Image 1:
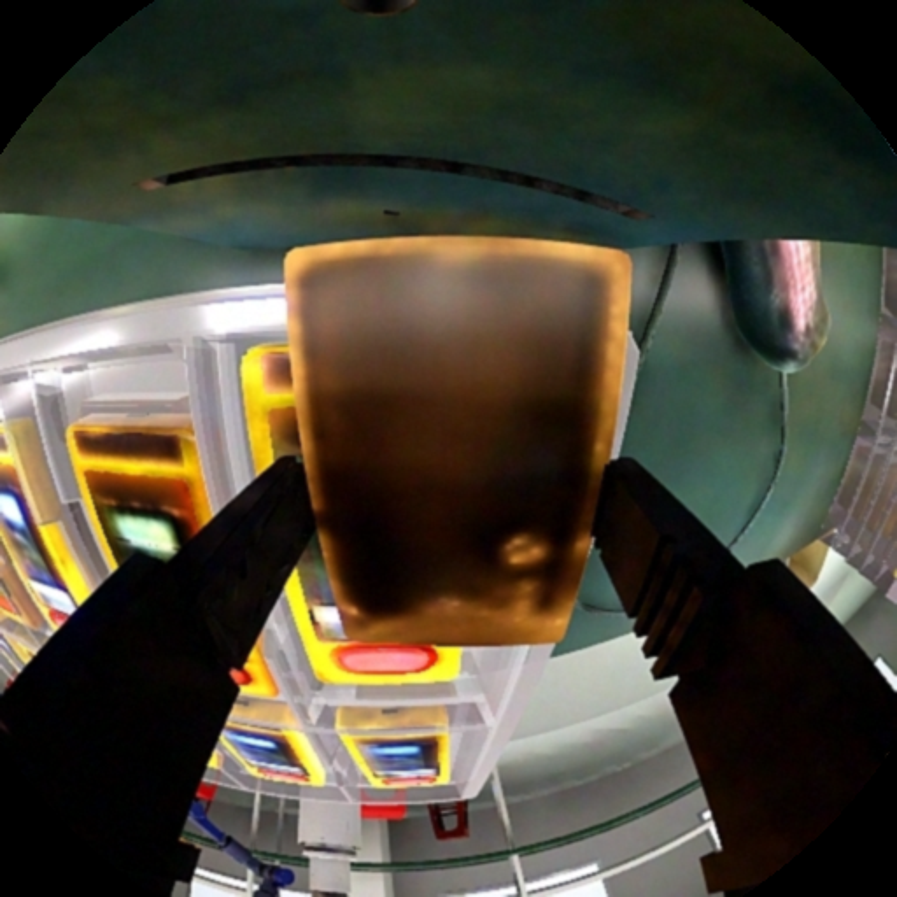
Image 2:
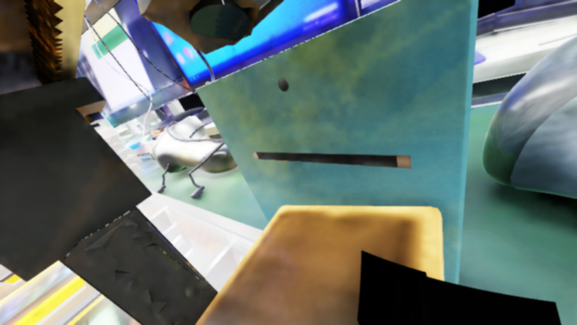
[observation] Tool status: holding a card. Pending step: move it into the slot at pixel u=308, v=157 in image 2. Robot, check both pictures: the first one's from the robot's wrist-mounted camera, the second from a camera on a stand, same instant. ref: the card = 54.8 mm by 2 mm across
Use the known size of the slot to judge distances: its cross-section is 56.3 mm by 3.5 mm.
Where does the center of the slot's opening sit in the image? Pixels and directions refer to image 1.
(387, 161)

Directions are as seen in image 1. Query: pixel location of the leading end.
(458, 236)

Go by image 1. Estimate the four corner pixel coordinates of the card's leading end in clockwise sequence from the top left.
(285, 249), (630, 251), (625, 252), (290, 250)

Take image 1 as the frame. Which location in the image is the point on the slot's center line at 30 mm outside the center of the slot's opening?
(365, 427)

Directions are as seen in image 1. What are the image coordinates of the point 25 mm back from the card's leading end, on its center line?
(457, 395)

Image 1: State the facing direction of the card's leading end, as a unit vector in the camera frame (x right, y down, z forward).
[0.00, -0.92, -0.39]

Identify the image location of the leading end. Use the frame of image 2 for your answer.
(341, 207)

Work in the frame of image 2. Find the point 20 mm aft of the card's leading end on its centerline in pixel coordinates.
(318, 259)

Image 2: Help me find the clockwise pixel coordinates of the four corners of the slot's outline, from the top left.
(255, 152), (396, 155), (397, 167), (259, 158)

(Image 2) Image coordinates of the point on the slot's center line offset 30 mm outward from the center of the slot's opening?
(250, 219)

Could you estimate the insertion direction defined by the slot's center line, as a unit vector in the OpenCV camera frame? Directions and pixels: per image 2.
[0.57, -0.56, 0.60]

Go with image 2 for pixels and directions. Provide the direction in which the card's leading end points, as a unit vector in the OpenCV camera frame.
[0.49, -0.56, 0.67]

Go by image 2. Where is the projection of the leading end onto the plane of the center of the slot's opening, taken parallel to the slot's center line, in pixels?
(346, 198)

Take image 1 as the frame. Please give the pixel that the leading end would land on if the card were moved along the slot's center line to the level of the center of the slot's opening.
(461, 207)

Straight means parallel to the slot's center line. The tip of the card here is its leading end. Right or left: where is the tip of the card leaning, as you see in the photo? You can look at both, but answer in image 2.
left

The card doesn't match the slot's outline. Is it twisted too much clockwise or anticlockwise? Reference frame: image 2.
anticlockwise

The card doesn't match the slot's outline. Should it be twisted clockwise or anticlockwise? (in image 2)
clockwise

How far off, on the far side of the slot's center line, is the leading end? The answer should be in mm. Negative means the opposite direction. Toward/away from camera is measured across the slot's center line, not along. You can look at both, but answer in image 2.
+5.5

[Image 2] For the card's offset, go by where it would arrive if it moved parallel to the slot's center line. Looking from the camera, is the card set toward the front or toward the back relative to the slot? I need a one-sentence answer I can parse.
It is set toward the back.

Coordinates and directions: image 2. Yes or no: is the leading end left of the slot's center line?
no

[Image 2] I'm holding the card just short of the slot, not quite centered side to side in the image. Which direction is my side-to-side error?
Rightward.

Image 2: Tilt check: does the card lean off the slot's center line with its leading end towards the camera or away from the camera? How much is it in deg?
4.0° away

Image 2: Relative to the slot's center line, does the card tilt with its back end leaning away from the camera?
no

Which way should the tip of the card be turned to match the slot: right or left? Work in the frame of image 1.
Right

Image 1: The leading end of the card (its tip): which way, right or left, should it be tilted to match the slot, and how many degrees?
Right, 6.0°
